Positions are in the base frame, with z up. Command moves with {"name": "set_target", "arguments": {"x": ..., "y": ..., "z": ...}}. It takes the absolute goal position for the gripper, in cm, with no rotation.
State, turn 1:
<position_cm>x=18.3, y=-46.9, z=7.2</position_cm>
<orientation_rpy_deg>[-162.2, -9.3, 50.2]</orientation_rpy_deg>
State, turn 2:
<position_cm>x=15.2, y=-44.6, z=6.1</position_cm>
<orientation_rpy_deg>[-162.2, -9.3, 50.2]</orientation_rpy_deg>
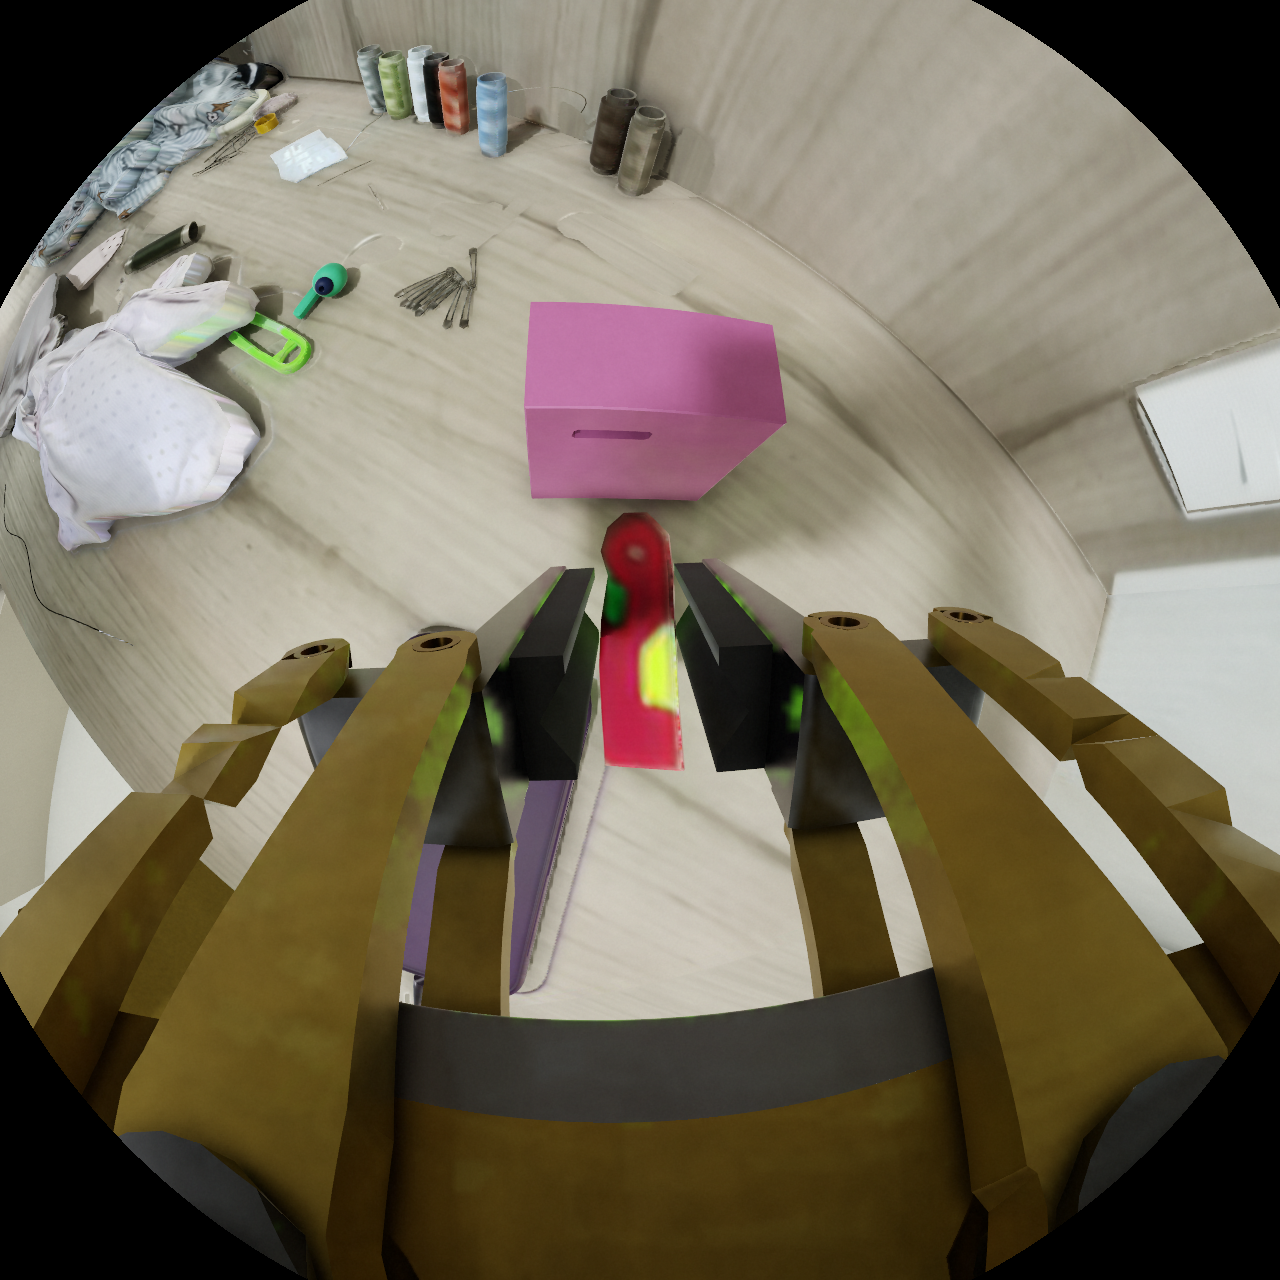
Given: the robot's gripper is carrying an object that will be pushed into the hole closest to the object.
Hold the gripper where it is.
{"name": "set_target", "arguments": {"x": 15.2, "y": -44.6, "z": 6.1}}

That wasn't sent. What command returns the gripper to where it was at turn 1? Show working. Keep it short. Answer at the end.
Now at x=15.2, y=-44.6, z=6.1
Move by x=3.1, y=-2.3, z=1.1
x: 15.2 + 3.1 = 18.3
y: -44.6 - 2.3 = -46.9
z: 6.1 + 1.1 = 7.2
Final answer: {"name": "set_target", "arguments": {"x": 18.3, "y": -46.9, "z": 7.2}}

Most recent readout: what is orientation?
[-162.2, -9.3, 50.2]
